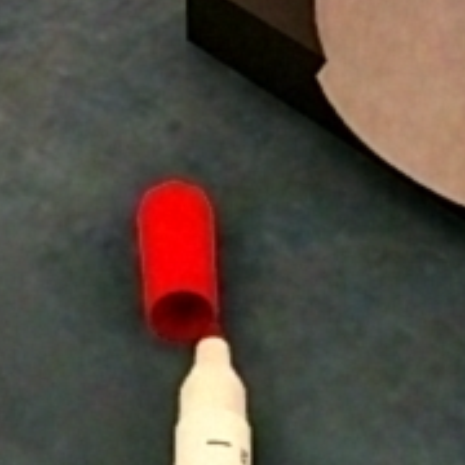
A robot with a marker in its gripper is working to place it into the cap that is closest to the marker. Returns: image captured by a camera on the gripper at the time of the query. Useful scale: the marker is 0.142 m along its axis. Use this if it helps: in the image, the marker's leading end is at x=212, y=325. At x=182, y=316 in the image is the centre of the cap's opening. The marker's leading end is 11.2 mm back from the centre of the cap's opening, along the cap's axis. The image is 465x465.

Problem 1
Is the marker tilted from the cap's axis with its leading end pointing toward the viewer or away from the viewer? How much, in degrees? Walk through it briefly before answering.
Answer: Leading end at x=212, y=325
20 mm back along its center line: x=212, y=405
If it were straight, that would be at x=219, y=401
The difference has a component of 4.0 px away from the viewer
At about 3.55 px/mm, that's 4.0 / 3.55 = 1.1 mm
Its rear end leans asin(1.1 / 20) = 3° that way, so its leading end points toward the viewer
=> 3° toward
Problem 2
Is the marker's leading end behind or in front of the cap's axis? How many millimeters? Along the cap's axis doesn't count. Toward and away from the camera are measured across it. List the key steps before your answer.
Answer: Leading end at x=212, y=325, cap at x=182, y=316
Gap along the axis ≈ 11.2 mm
Pushed straight in, it lands at x=209, y=285
Its miss has a component of 28.3 px toward the viewer
Scale that way ≈ 3.74 px/mm
Offset = 28.3 / 3.74 = 7.6 mm
=> 7.6 mm in front
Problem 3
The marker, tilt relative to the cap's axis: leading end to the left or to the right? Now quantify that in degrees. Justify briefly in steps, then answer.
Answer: Leading end at x=212, y=325
20 mm back along its center line: x=212, y=405
If it were straight, that would be at x=219, y=401
The difference has a component of 6.8 px to the left
At about 5.07 px/mm, that's 6.8 / 5.07 = 1.3 mm
Its rear end leans asin(1.3 / 20) = 4° that way, so its leading end points to the right
=> 4° right
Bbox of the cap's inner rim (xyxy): [151, 291, 212, 340]
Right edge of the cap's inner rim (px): x=213, y=313
